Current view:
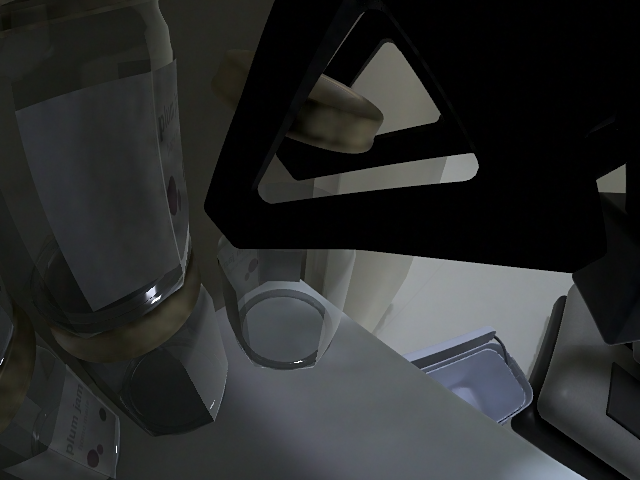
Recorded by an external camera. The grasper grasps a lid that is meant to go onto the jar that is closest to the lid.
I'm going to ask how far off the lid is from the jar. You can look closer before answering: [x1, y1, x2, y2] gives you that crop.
[120, 50, 370, 300]
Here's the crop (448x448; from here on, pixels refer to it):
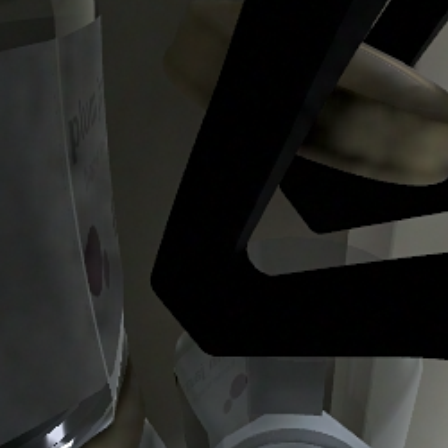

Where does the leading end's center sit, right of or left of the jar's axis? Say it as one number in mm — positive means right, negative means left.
-0.4

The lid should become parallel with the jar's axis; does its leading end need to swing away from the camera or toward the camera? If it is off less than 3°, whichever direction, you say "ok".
ok

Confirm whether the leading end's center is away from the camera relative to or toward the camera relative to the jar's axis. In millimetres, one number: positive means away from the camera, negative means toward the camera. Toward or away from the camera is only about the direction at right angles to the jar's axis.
0.3

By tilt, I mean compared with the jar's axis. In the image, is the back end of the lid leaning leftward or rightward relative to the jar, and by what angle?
Rightward, 18°

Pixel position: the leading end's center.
(311, 104)

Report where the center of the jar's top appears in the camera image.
(302, 288)

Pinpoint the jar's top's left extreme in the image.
(190, 283)

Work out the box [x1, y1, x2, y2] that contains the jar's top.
[189, 236, 413, 361]

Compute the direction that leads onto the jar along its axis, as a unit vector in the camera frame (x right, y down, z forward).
[-0.10, 0.79, 0.61]

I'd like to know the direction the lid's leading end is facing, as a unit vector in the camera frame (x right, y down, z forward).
[-0.41, 0.71, 0.57]

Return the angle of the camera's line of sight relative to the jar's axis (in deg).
57°

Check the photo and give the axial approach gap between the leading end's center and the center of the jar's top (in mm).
34.0 mm

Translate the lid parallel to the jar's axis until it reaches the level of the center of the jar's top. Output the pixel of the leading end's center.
(299, 287)
